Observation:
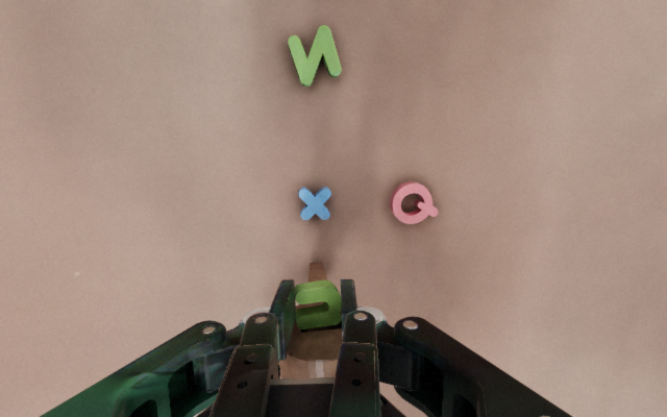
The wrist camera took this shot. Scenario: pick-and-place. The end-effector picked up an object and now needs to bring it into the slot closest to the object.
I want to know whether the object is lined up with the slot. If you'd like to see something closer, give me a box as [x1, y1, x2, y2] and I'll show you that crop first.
[260, 270, 370, 380]
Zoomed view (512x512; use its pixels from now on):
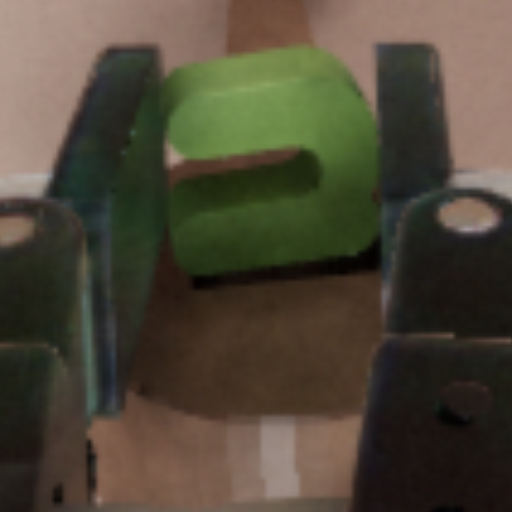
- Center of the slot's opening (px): x=293, y=255
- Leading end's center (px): x=279, y=247
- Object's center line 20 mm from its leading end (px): x=266, y=93
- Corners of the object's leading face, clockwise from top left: x=185, y=244, x=358, y=210, x=376, y=250, x=194, y=288
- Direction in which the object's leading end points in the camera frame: [0.07, 0.97, 0.23]
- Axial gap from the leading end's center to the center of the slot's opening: 2.4 mm
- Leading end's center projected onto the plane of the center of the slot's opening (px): x=280, y=265
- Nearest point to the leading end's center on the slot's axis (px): x=292, y=237
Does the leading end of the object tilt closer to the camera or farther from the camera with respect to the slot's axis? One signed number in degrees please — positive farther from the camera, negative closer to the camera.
-1.4
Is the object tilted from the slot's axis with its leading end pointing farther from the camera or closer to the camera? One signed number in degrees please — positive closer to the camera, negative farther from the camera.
1.4
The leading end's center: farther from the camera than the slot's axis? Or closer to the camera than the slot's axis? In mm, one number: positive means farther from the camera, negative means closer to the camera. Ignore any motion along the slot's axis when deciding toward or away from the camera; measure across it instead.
-1.7
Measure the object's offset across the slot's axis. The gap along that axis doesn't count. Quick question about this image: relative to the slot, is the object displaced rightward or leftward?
It's displaced leftward.
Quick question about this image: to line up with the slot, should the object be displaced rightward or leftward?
It should be displaced rightward.
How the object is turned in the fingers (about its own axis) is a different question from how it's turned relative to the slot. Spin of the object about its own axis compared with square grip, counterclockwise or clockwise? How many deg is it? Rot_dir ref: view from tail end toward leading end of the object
Counterclockwise, 12.7 degrees
